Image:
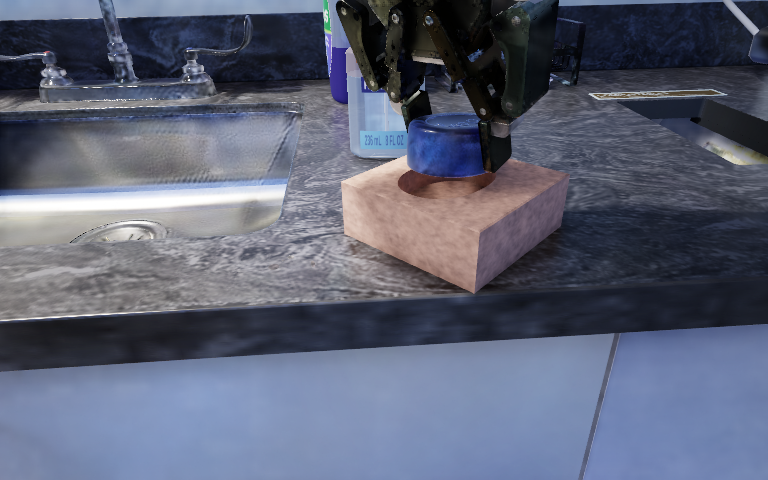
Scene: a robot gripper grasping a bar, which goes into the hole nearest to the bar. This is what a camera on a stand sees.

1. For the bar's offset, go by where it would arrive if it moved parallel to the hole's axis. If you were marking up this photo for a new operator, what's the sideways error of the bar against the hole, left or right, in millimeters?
Right, 4.3 mm

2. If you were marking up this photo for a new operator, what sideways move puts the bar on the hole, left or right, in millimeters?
Left, 4.3 mm

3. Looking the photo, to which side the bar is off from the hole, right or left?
Right

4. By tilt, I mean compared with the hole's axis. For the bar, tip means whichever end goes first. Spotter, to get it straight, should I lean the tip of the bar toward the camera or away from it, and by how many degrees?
Away from the camera, 6°

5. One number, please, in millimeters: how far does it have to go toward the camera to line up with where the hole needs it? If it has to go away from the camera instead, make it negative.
-3.5 mm

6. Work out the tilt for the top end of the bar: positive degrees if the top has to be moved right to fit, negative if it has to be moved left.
-3°

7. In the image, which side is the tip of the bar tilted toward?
Left
